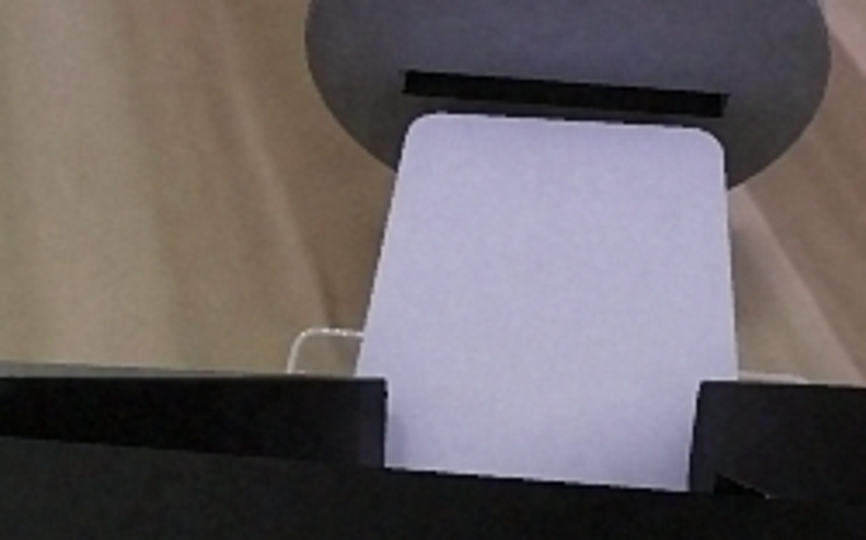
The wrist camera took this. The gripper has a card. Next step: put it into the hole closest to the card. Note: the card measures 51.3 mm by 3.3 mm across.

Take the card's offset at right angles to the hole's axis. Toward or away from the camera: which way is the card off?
Away from the camera
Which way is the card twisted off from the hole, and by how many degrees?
Counterclockwise, 2°
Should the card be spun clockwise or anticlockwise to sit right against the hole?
clockwise
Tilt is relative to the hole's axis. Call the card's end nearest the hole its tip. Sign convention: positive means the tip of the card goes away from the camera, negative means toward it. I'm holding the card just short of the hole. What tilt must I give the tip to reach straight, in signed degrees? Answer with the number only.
-7
